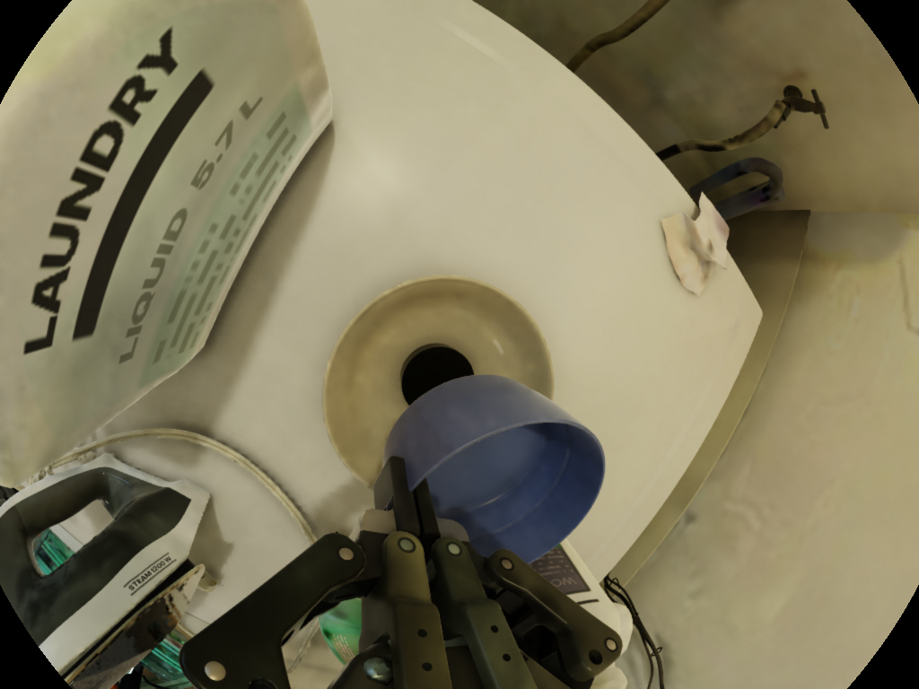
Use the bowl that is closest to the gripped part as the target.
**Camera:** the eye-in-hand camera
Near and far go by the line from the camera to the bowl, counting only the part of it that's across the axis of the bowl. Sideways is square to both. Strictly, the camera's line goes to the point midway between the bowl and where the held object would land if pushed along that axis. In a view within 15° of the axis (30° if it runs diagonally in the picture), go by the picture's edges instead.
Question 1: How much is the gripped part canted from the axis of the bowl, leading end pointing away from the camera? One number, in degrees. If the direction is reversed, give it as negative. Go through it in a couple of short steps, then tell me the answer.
If it were straight, the gripped part would be seen about 31° from end-on
It's seen about 43° from end-on
Its back end leans 43 - 31 = 12° farther from the camera, so its leading end points closer to the camera
Final answer: -12
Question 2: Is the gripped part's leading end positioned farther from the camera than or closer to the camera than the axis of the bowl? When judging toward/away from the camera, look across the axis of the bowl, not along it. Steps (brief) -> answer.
Leading end at [468, 449], bowl at [446, 402]
Gap along the axis ≈ 17.6 mm
Pushed straight in, it lands at [460, 436]
Its miss has a component of 36.8 px farther from the camera
Scale that way ≈ 1.55 px/mm
Offset = 36.8 / 1.55 = 23.7 mm
Final answer: farther
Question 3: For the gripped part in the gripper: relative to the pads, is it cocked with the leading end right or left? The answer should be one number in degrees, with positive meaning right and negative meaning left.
-3
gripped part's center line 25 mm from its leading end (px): [486, 479]
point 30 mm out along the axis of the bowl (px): [458, 422]
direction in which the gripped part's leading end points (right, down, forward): [-0.33, -0.35, 0.88]
